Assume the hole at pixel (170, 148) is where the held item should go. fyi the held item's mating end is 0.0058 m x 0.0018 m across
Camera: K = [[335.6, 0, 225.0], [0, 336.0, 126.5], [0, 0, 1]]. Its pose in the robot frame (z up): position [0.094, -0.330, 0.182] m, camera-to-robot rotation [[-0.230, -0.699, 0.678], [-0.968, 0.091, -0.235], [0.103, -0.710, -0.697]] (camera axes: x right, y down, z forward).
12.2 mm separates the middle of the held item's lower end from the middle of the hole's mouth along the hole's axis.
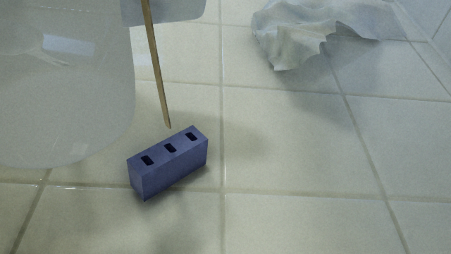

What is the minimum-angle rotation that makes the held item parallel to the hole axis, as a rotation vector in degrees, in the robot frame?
[5, 3, 0]
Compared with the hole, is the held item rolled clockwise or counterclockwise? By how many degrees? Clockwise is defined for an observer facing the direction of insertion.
Unclear from this view: somewhere between 17° clockwise and 17° counterclockwise. A closer look or another angle would help.
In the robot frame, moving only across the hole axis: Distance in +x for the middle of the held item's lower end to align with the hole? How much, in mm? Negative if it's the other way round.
-6.3
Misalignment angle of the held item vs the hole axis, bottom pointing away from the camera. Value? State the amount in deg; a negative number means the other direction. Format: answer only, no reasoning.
4
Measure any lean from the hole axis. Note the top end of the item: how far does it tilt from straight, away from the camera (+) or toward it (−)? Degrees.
-4°
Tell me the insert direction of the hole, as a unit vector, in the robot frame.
[0.00, 0.00, -1.00]
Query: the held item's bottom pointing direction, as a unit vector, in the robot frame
[0.06, -0.09, -0.99]
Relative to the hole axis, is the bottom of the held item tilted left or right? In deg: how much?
right, 5°
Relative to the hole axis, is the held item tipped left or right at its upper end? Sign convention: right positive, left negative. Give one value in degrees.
-5
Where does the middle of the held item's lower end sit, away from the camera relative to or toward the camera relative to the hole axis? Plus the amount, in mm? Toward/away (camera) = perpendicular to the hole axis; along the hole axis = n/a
away, 6.2 mm
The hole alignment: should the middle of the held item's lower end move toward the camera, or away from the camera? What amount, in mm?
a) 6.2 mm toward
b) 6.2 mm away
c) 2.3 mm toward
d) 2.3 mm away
a
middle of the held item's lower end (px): [168, 126]
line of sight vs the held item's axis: 42°
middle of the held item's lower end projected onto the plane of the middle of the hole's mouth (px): [168, 140]
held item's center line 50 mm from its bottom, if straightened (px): [166, 55]
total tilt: 6°
